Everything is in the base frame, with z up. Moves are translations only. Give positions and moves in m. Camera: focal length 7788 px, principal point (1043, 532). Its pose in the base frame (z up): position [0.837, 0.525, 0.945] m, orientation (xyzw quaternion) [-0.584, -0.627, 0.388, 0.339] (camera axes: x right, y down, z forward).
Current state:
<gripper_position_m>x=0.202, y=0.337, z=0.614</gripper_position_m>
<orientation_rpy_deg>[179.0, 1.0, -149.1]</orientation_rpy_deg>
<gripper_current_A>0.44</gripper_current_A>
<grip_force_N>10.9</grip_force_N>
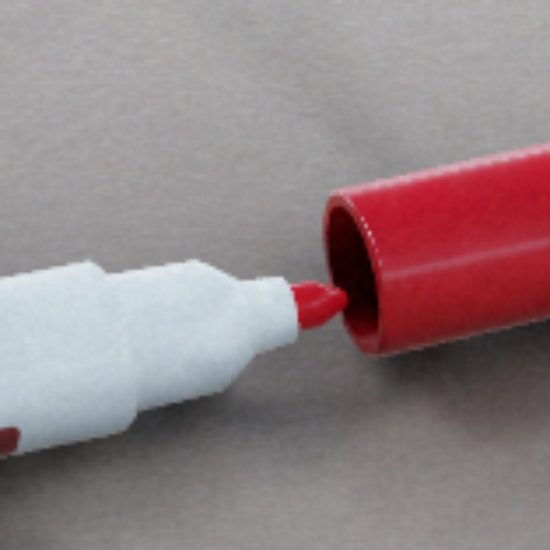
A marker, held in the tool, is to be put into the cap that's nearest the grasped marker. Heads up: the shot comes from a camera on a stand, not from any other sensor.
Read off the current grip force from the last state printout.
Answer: 10.9 N
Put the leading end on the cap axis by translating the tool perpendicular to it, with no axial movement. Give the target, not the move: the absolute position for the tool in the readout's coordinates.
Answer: x=0.201, y=0.336, z=0.616
